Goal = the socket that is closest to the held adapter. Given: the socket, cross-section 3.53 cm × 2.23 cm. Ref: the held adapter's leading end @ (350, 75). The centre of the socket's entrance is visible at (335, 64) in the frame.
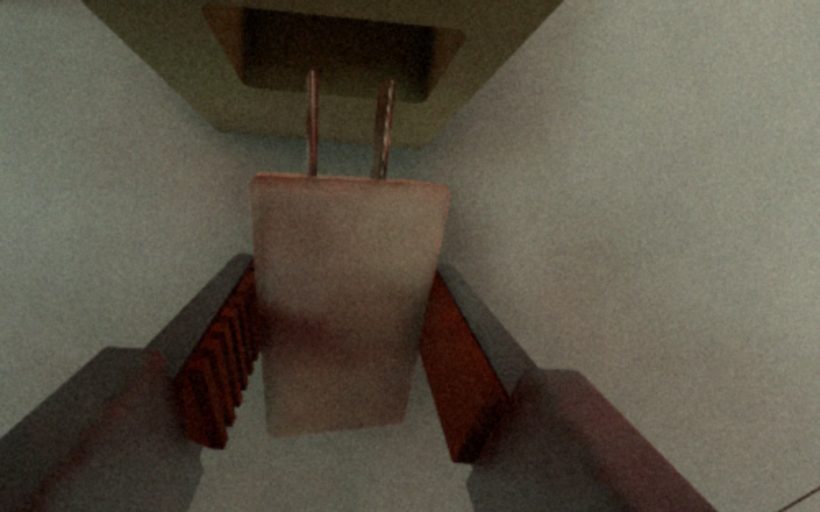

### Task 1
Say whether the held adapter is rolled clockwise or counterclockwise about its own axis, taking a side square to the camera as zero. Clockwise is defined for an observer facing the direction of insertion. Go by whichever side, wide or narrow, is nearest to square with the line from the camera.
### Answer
clockwise
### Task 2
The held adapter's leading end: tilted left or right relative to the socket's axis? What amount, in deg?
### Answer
left, 1°
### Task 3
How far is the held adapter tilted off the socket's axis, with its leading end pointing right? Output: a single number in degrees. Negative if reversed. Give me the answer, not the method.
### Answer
-1
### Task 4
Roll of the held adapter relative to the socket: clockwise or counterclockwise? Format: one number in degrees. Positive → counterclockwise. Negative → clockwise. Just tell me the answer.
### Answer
-11
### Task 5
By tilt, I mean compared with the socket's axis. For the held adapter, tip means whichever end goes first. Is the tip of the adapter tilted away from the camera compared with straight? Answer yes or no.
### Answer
no
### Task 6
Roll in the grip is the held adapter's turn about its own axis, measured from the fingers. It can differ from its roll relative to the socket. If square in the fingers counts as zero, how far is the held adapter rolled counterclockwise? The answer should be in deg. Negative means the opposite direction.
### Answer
-12
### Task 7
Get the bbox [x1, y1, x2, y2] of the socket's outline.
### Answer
[195, 1, 471, 104]
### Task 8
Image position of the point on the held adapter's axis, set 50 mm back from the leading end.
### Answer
(335, 340)
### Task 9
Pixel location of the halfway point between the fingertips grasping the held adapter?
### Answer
(342, 291)
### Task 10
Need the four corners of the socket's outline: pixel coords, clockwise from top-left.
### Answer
(195, 1), (471, 30), (423, 104), (244, 87)
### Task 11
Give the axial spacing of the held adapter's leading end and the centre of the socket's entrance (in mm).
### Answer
1.3 mm
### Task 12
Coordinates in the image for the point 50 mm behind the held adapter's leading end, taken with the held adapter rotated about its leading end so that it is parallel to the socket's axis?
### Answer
(330, 361)
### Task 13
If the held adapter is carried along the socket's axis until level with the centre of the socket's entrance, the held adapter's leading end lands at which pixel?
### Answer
(351, 66)
